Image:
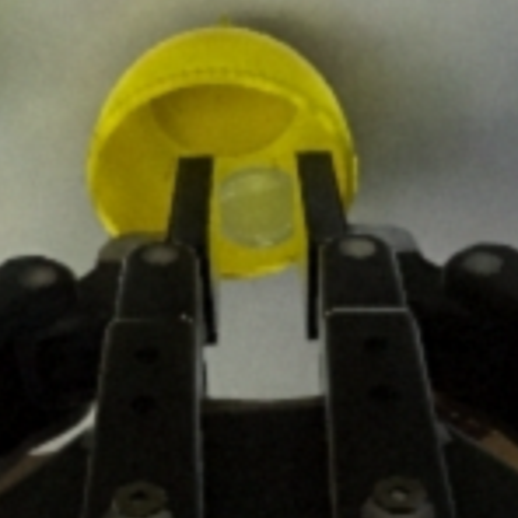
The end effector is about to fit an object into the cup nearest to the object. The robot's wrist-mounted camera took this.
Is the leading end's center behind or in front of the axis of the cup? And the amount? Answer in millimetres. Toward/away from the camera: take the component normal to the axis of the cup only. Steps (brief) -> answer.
Leading end at [258, 200], cup at [221, 188]
Gap along the axis ≈ 3.6 mm
Pushed straight in, it lands at [258, 189]
Its miss has a component of 1.5 px away from the viewer
Scale that way ≈ 3.53 px/mm
Offset = 1.5 / 3.53 = 0.4 mm
Answer: 0.4 mm behind
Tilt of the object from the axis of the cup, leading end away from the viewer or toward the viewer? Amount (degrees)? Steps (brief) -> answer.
Leading end at [258, 200]
10 mm back along its center line: [259, 229]
If it were straight, that would be at [259, 234]
The difference has a component of 3.9 px toward the viewer
At about 3.57 px/mm, that's 3.9 / 3.57 = 1.1 mm
Its tail end leans asin(1.1 / 10) = 6° that way, so its leading end points away from the viewer
Answer: 6 deg away
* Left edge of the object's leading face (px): [212, 201]
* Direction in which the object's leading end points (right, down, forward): [-0.07, -0.44, 0.89]
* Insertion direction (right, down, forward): [-0.06, -0.54, 0.84]
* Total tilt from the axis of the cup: 6 deg
